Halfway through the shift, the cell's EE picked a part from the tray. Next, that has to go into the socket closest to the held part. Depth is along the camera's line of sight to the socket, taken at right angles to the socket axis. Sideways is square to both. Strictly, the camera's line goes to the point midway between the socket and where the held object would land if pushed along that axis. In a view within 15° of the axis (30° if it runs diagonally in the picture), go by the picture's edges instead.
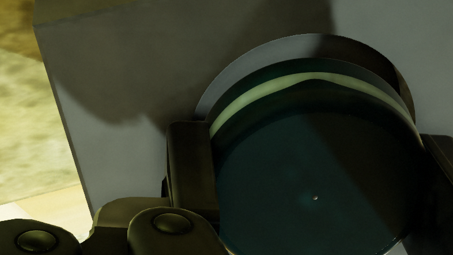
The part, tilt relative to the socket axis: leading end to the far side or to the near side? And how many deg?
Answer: 1 deg to the near side
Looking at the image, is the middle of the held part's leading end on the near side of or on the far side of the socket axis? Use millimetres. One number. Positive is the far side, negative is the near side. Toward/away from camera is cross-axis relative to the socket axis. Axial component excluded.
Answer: -1
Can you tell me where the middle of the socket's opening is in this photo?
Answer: (301, 138)
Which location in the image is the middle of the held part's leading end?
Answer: (304, 150)
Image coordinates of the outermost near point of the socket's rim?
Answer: (260, 45)
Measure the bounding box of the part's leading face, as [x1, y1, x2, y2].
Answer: [197, 56, 413, 233]
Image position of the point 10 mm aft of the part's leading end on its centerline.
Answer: (311, 181)
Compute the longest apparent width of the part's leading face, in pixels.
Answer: 217
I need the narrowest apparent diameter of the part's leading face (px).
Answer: 175
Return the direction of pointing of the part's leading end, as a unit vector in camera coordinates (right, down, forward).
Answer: [0.05, -0.51, 0.86]
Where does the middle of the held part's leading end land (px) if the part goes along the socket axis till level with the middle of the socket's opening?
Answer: (298, 136)
